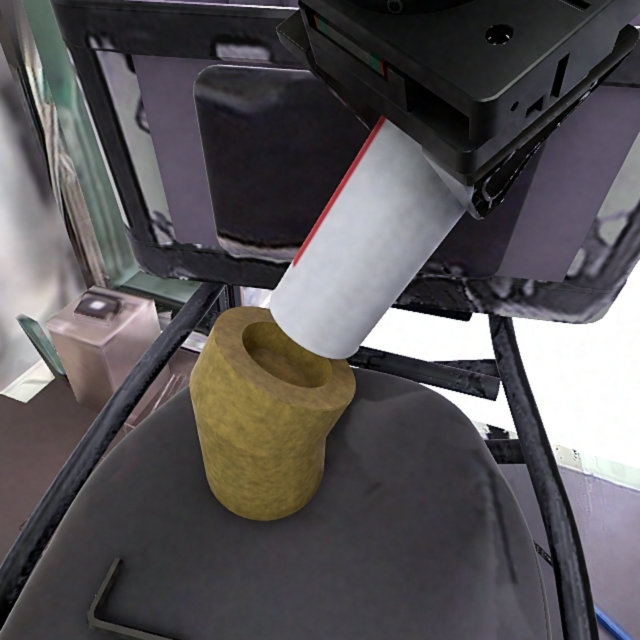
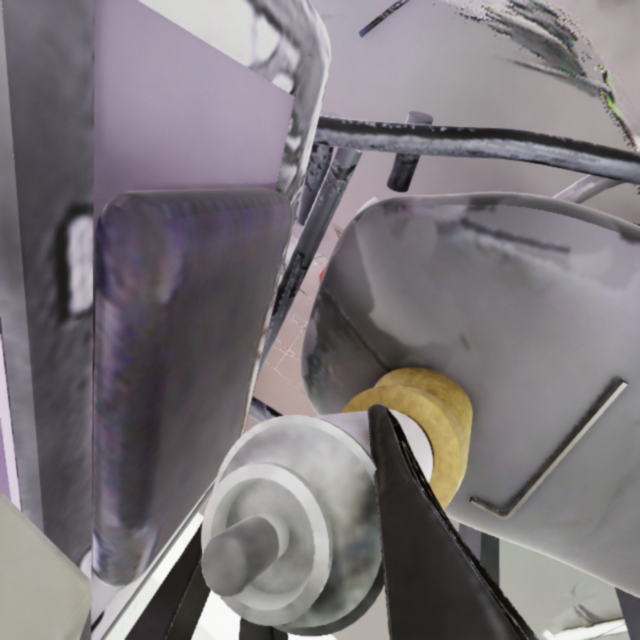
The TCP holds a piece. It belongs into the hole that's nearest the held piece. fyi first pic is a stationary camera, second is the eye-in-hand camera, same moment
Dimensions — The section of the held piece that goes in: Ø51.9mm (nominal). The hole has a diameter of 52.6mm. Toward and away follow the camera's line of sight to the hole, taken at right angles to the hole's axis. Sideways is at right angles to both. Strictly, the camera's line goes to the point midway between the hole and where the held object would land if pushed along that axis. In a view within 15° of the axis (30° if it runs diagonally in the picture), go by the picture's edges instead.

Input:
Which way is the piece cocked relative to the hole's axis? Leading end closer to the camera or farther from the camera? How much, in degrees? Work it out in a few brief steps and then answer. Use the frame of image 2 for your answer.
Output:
Leading end at (384, 456)
50 mm back along its center line: (361, 472)
If it were straight, that would be at (350, 472)
The difference has a component of 9.7 px closer to the camera
At about 2.11 px/mm, that's 9.7 / 2.11 = 4.6 mm
Its back end leans asin(4.6 / 50) = 5° that way, so its leading end points farther from the camera
Answer: farther, 5 degrees
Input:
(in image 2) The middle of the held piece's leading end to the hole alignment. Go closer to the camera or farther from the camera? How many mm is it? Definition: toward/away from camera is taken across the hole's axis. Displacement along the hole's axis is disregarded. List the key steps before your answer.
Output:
Image 2: leading end at (384, 456), hole at (390, 453)
Image 1: leading end at (314, 321), hole at (288, 352)
Let g be the gap along the axis, d the offset away from image 2's camera, and s the offset downward in image 2
s ≈ 0.0 mm
In image 2 it looks 3.7 mm out along the axis: 0.31 g + 0.95 d = 3.7
In image 1 it looks 20.0 mm out along the axis: 0.86 g + 0.23 d - 0.45 s = 20.0
Solving: g = 24.3 mm, d = -4.0 mm
Answer: farther, 4.0 mm
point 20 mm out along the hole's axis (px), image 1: (305, 323)
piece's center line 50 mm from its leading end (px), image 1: (368, 243)
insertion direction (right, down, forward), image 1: [-0.46, 0.78, 0.42]
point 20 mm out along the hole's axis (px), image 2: (380, 458)
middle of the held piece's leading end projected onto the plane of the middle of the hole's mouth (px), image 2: (396, 450)
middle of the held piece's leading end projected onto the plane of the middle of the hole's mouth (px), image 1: (293, 357)
